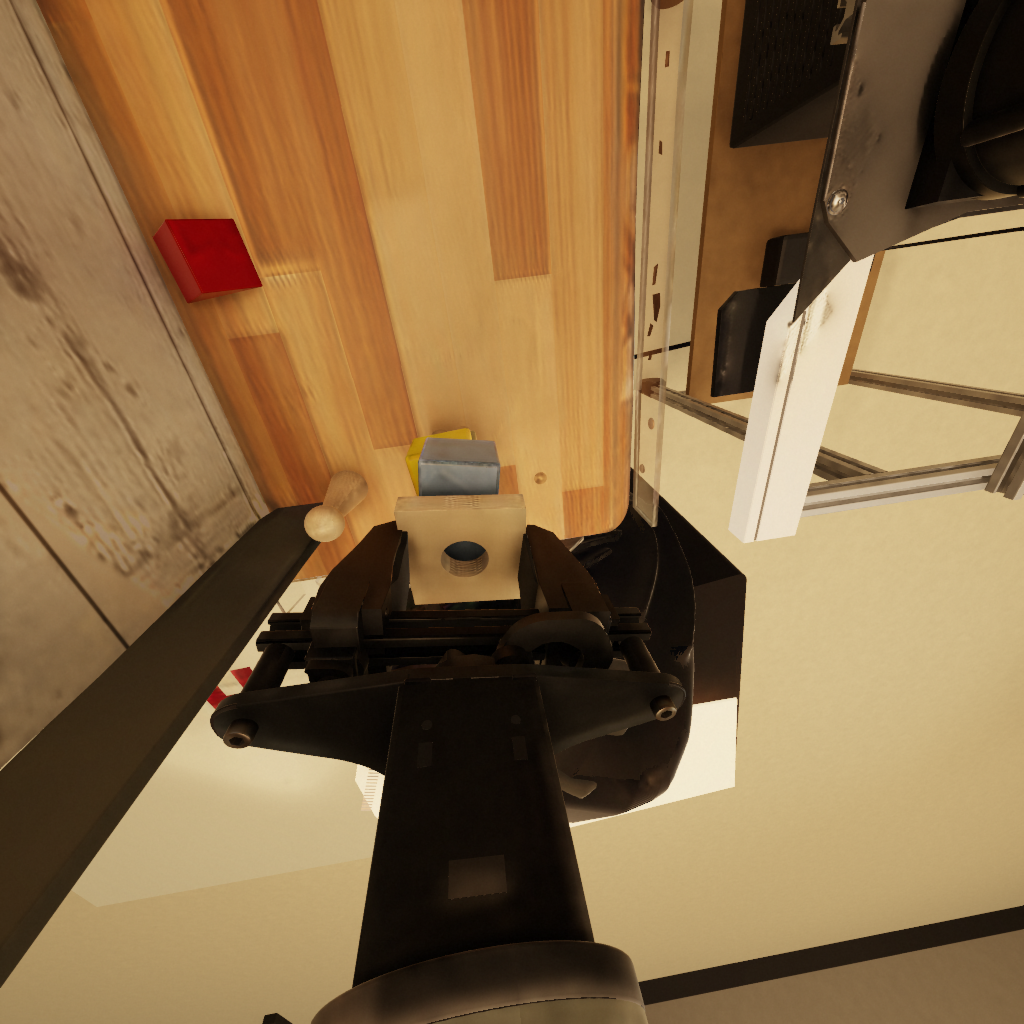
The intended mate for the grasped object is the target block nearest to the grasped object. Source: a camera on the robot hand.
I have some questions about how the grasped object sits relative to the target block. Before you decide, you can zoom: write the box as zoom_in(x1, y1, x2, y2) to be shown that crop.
zoom_in(340, 430, 590, 680)
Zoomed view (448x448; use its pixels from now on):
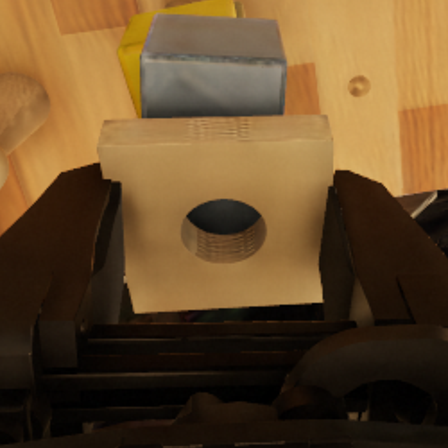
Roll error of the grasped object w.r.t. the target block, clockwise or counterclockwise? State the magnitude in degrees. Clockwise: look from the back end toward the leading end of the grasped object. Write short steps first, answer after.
Across its leading end, its midline runs from (122, 210) to (327, 196)
Matched to the target block, that would run from (121, 201) to (326, 204)
So it's rolled about 6° counterclockwise
Answer: Counterclockwise, 6°
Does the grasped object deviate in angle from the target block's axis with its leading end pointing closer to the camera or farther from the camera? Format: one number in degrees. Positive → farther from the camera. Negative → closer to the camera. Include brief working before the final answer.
Leading end at (225, 203)
10 mm back along its center line: (225, 234)
If it were straight, that would be at (225, 229)
The difference has a component of 5.2 px farther from the camera
At about 4.23 px/mm, that's 5.2 / 4.23 = 1.2 mm
Its back end leans asin(1.2 / 10) = 7° that way, so its leading end points closer to the camera
Answer: -7
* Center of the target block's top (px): (211, 189)
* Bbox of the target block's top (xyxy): [137, 53, 290, 300]
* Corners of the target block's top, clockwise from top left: (137, 53), (290, 60), (271, 300), (144, 300)
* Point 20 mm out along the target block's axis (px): (209, 243)
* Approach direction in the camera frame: [-0.10, -0.46, 0.88]
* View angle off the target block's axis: 31°
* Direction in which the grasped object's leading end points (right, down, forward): [-0.10, -0.56, 0.82]
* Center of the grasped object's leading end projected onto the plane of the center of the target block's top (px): (225, 189)
